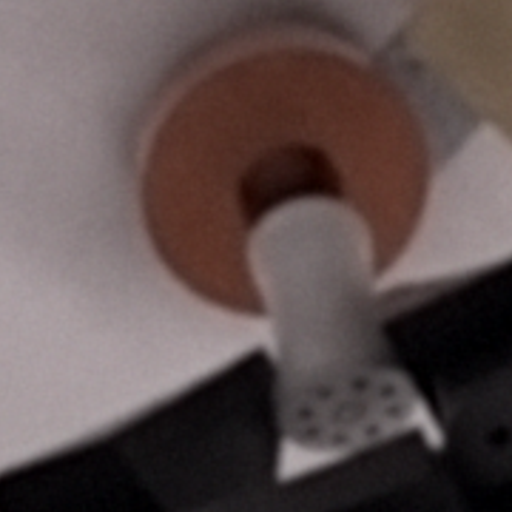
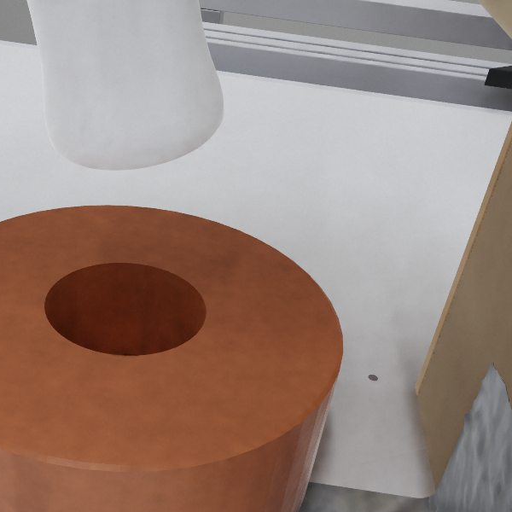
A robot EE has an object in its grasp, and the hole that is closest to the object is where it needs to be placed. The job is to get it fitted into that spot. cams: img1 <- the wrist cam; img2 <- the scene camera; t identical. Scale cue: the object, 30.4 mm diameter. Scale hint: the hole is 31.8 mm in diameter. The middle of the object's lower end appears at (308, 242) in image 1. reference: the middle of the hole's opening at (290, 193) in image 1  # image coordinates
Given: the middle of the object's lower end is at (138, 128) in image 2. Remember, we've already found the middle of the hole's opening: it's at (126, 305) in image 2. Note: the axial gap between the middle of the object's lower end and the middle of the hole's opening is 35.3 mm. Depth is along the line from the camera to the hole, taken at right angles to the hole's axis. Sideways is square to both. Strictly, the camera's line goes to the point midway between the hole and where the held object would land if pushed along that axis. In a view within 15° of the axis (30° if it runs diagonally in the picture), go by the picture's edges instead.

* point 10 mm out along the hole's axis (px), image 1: (297, 207)
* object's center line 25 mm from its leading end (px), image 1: (324, 312)
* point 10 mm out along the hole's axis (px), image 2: (128, 262)
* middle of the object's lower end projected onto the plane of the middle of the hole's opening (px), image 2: (128, 296)
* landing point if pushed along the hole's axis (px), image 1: (282, 188)
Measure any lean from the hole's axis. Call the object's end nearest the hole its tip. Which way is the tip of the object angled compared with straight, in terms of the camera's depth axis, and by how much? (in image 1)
Toward the camera, 12°
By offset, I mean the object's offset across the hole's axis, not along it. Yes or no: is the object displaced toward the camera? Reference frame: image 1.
Yes
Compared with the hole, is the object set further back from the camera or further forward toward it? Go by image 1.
Further forward
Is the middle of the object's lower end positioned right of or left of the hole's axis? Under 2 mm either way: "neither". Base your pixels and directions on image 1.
neither
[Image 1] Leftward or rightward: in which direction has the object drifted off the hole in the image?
Leftward
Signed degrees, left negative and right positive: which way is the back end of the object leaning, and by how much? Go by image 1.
-7°
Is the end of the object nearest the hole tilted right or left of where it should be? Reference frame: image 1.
right
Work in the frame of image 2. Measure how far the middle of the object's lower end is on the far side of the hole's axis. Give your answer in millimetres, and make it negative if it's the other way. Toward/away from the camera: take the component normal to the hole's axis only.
3.0
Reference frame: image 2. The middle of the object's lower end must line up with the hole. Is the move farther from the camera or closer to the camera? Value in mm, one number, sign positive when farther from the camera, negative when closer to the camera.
-3.0
